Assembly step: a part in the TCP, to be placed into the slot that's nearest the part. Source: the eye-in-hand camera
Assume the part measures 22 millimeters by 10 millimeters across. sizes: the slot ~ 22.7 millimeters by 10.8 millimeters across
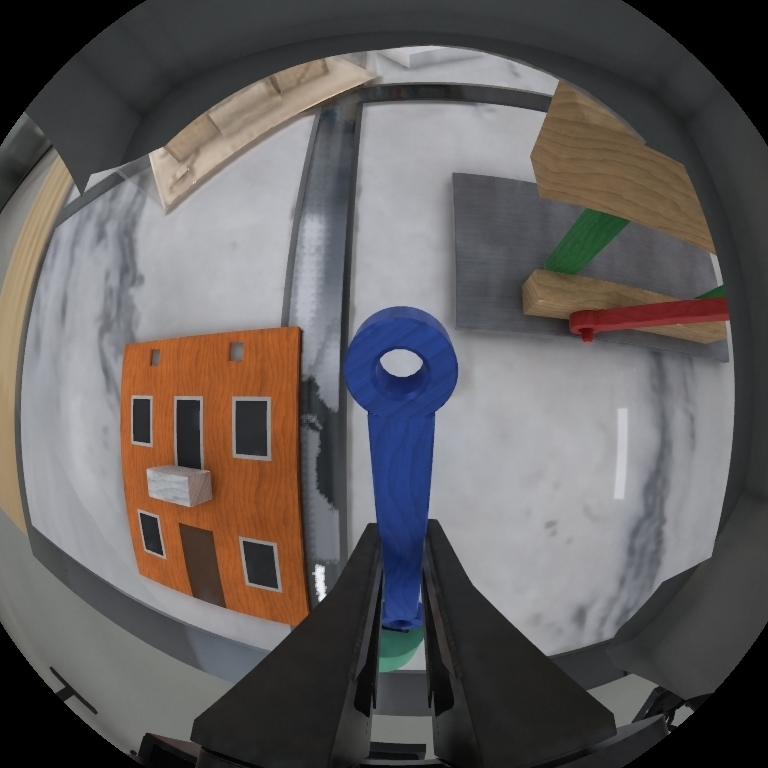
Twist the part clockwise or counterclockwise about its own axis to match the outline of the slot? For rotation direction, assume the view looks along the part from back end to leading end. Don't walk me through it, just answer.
Clockwise
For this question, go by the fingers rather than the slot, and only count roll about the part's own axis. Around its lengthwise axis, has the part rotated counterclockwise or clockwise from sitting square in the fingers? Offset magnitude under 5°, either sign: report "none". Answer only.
none
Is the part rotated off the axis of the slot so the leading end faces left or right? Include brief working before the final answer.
Leading end at (401, 621)
50 mm back along its center line: (402, 582)
If it were straight, that would be at (417, 576)
The difference has a component of 13.1 px left
At about 2.49 px/mm, that's 13.1 / 2.49 = 5.3 mm
Its back end leans asin(5.3 / 50) = 6° that way, so its leading end points right
Answer: Right
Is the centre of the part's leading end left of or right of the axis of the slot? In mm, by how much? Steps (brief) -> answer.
Leading end at (401, 621), slot at (385, 620)
Gap along the axis ≈ 3.0 mm
Pushed straight in, it lands at (401, 623)
Its miss has a component of 15.4 px right
Scale that way ≈ 1.89 px/mm
Offset = 15.4 / 1.89 = 8.1 mm
Answer: Right, 8.1 mm
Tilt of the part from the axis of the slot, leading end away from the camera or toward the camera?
Away
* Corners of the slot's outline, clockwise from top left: (366, 608), (408, 614), (406, 631), (362, 624)
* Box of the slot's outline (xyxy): [362, 608, 408, 631]
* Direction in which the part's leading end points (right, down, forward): [0.04, 0.89, 0.46]
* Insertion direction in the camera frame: [-0.09, 0.91, 0.40]
